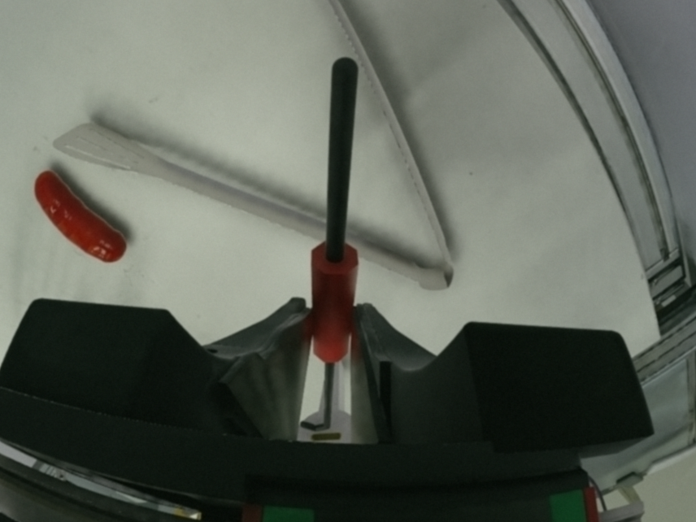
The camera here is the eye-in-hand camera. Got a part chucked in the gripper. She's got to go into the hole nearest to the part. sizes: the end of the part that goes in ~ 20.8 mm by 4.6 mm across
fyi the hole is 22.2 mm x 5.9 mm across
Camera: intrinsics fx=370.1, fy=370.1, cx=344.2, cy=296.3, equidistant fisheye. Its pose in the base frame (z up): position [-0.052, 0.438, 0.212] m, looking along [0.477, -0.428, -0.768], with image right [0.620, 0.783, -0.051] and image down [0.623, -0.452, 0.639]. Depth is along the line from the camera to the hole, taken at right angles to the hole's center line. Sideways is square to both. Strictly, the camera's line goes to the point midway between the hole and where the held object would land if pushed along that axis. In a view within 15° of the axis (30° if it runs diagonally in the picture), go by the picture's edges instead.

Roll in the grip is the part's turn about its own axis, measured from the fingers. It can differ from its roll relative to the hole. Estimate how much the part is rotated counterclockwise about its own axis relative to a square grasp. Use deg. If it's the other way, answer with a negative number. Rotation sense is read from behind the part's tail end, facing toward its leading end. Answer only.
+5
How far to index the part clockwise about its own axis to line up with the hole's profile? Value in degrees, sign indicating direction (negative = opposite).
+5
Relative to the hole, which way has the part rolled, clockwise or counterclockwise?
counterclockwise
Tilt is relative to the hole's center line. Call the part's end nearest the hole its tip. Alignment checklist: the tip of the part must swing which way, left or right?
right
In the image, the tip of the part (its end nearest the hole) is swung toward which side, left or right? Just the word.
left
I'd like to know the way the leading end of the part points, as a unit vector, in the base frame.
[0.73, -0.66, -0.20]
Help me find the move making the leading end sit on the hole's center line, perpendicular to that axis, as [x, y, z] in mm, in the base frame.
[1.2, 2.6, -2.1]
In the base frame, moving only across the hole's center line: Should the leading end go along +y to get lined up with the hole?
yes
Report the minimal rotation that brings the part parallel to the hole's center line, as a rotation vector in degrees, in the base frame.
[-5, -10, 17]
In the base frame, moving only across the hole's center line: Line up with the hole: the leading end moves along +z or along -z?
-z
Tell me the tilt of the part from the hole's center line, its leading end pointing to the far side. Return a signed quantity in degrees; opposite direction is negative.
+18
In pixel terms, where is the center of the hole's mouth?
(325, 436)
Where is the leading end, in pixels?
(315, 429)
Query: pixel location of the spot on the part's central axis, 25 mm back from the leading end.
(315, 417)
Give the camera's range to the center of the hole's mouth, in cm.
27.9 cm
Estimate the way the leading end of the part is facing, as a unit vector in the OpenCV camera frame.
[-0.06, 0.62, 0.78]
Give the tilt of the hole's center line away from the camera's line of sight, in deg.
33
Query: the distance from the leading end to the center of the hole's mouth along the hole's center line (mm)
15
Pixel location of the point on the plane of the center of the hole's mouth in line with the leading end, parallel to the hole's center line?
(321, 439)
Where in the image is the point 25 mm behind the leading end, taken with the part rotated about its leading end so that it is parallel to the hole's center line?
(305, 410)
